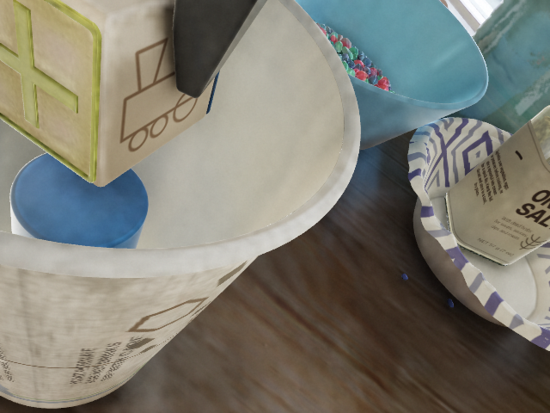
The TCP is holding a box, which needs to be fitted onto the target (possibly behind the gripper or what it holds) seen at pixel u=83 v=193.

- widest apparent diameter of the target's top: 140 px
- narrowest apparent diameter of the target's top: 103 px
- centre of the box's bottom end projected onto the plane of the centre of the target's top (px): [88, 188]
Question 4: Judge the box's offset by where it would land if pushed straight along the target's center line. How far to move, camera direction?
1.7 mm toward the camera.
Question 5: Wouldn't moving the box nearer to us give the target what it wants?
Yes
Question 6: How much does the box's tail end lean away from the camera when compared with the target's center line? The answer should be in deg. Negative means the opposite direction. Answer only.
2
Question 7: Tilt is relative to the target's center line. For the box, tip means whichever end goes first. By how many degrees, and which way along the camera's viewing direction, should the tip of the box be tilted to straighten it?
2° away from the camera
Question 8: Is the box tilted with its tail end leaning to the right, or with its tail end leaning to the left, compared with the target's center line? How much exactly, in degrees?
6° left
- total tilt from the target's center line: 6°
